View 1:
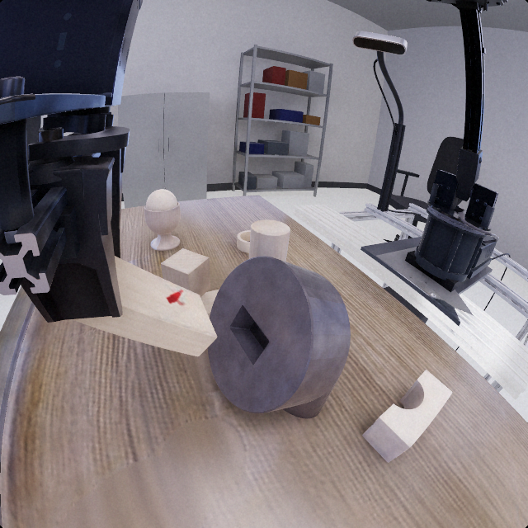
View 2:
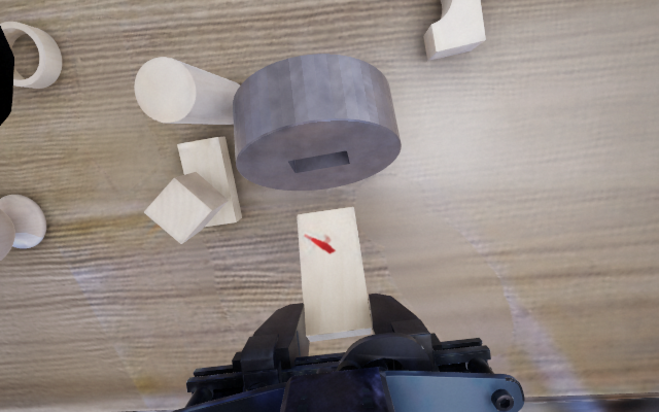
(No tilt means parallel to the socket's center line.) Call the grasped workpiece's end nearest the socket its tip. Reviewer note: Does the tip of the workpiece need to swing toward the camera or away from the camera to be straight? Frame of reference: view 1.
The tip needs to swing 9° toward the camera.
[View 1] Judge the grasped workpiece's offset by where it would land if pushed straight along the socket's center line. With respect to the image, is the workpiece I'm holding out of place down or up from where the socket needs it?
up
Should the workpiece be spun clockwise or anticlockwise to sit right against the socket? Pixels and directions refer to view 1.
anticlockwise
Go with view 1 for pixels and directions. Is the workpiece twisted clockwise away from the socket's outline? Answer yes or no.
Yes
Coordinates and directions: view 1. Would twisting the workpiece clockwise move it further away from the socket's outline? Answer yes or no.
Yes
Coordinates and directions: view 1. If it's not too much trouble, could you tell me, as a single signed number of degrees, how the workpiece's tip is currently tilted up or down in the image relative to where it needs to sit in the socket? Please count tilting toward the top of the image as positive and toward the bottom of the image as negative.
-9°
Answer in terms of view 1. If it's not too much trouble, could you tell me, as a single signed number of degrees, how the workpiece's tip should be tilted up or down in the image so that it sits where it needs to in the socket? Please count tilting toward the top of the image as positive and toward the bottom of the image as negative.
+9°
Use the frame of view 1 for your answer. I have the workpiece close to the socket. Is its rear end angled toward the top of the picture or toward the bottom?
Top
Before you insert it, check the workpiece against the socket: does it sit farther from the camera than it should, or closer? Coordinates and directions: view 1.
Closer
